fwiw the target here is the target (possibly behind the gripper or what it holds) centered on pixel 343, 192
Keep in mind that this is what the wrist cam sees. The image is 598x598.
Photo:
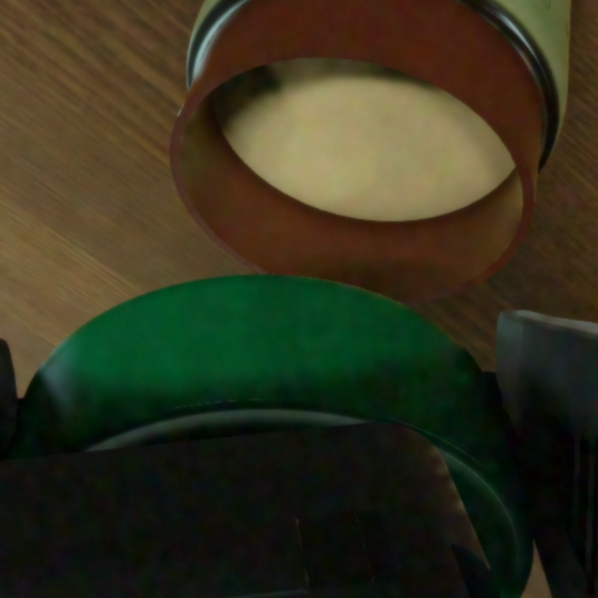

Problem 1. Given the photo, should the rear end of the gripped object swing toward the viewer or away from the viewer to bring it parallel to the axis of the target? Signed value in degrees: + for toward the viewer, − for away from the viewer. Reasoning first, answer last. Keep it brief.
If it were straight, the gripped object would be seen about 63° from end-on
It's seen about 51° from end-on
Its rear end leans 63 - 51 = 12° toward the viewer, so its leading end points away from the viewer
Answer: -12

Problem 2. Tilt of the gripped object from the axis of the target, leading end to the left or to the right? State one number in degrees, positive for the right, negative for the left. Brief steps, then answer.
Leading end at (256, 450)
10 mm back along its center line: (258, 511)
If it were straight, that would be at (238, 516)
The difference has a component of 17.6 px to the right
At about 7.59 px/mm, that's 17.6 / 7.59 = 2.3 mm
Its rear end leans asin(2.3 / 10) = 13° that way, so its leading end points to the left
Answer: -13

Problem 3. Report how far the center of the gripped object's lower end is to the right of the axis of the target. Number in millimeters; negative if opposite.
-2.8

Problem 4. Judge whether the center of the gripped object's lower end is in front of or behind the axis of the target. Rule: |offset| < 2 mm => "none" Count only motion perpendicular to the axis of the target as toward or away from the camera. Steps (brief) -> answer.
Leading end at (256, 450), target at (343, 192)
Gap along the axis ≈ 45.2 mm
Pushed straight on, it lands at (320, 213)
Its miss has a component of 26.2 px away from the viewer
Scale that way ≈ 4.02 px/mm
Offset = 26.2 / 4.02 = 6.5 mm
Answer: Behind

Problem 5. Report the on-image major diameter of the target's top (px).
370 px

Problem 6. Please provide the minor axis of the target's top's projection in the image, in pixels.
248 px

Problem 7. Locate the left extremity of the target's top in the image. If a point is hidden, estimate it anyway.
(167, 146)

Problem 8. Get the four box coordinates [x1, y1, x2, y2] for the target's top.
[169, 48, 533, 305]

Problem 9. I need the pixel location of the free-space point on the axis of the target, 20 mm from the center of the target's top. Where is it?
(319, 288)

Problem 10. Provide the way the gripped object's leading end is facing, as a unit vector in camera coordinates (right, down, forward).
[0.01, -0.62, 0.78]
